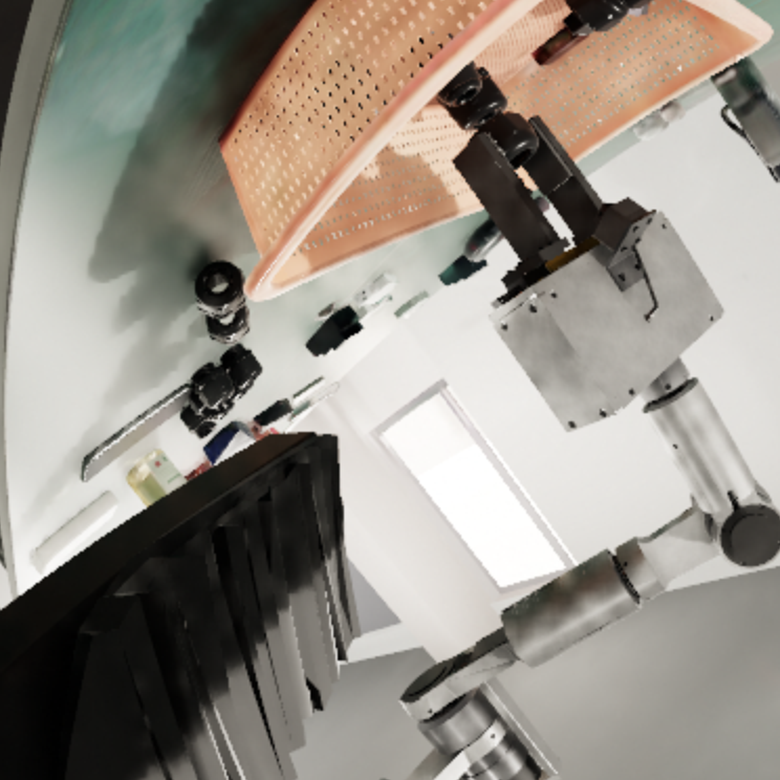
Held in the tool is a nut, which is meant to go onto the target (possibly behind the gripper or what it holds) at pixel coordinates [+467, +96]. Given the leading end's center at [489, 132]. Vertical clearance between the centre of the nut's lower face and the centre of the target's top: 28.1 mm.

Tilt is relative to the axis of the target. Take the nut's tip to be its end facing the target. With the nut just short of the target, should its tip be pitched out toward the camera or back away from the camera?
Out toward the camera
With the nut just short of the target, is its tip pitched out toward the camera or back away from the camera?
Back away from the camera
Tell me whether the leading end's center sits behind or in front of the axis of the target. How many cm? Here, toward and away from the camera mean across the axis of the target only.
Hard to tell from this view: somewhere between 0.3 cm in front and 1.5 cm behind. I'd look again from closer, or from another side.
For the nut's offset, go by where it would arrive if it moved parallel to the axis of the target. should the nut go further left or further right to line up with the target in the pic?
further right
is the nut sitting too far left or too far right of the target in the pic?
too far left
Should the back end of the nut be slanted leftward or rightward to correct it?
It should be slanted leftward.
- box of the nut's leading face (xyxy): [464, 110, 514, 153]
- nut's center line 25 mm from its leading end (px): [516, 159]
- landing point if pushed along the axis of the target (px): [464, 99]
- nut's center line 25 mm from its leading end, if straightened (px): [512, 163]
